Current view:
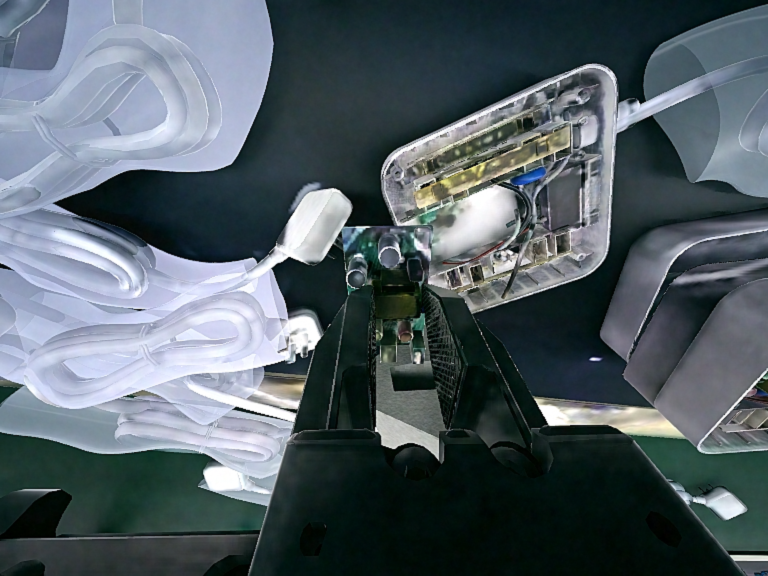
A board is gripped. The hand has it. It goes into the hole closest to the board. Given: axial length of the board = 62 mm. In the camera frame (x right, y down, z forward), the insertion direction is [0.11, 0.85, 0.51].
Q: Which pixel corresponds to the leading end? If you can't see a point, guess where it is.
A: (388, 354)
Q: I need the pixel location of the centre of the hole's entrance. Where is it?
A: (427, 375)
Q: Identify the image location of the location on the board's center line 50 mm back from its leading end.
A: (388, 261)
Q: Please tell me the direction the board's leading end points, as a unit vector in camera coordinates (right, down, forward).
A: [0.01, 0.85, 0.53]
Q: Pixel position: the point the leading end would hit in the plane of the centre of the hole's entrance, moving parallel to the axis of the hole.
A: (391, 376)
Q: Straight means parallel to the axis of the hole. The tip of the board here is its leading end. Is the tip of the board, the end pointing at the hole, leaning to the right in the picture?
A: No
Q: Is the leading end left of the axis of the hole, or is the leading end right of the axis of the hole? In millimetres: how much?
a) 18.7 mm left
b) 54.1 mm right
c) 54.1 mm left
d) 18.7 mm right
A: a
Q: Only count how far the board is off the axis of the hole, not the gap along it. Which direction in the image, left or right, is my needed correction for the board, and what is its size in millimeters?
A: Right, 18.7 mm
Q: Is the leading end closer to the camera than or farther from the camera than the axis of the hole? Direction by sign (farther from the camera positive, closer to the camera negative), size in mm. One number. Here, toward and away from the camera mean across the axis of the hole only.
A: 0.7
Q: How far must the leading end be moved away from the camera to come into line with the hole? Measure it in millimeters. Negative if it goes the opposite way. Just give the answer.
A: -0.7
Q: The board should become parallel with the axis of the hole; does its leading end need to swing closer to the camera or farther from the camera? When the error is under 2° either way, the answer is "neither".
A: neither
